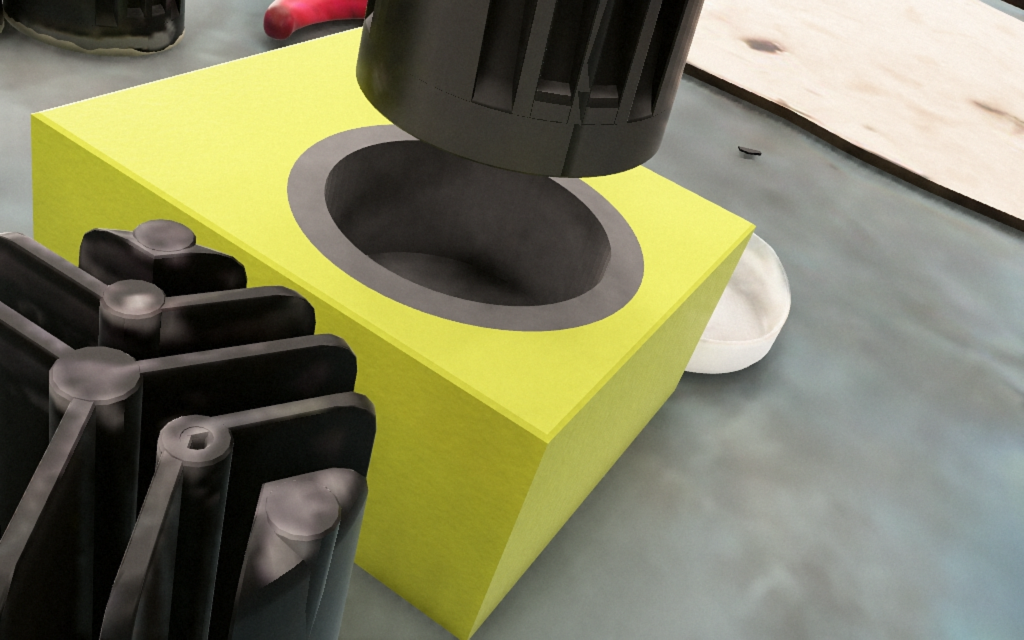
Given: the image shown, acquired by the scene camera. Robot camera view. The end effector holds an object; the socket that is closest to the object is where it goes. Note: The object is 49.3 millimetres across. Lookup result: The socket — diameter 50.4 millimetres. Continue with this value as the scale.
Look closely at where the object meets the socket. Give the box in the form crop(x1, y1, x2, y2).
crop(170, 50, 680, 560)
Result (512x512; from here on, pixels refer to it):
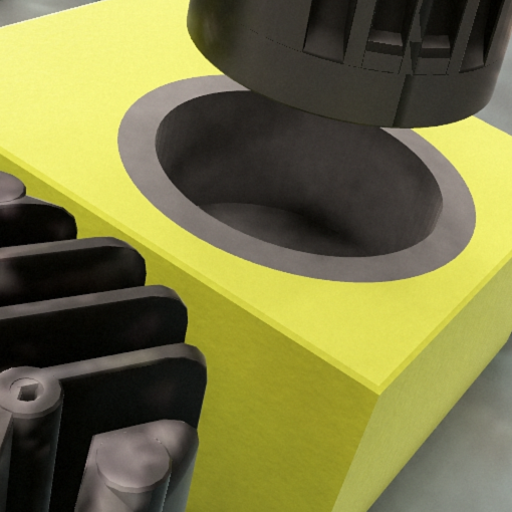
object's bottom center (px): [343, 48]
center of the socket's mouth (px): [303, 165]
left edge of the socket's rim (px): [160, 122]
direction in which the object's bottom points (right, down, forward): [-0.22, 0.78, 0.59]
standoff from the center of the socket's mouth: 0.0224 m
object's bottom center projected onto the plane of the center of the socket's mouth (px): [308, 167]
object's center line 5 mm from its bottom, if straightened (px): [351, 19]
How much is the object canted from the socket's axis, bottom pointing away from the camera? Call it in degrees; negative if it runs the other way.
0
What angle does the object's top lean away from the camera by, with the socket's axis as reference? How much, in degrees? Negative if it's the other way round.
0
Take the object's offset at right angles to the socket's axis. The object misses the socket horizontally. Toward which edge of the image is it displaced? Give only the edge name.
right
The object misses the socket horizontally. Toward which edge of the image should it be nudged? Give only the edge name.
left
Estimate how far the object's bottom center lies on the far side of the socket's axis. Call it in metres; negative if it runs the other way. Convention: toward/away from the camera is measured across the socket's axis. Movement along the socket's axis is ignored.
0.0000
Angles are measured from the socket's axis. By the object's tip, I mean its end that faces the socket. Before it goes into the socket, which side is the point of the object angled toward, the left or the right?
It's angled toward the right.
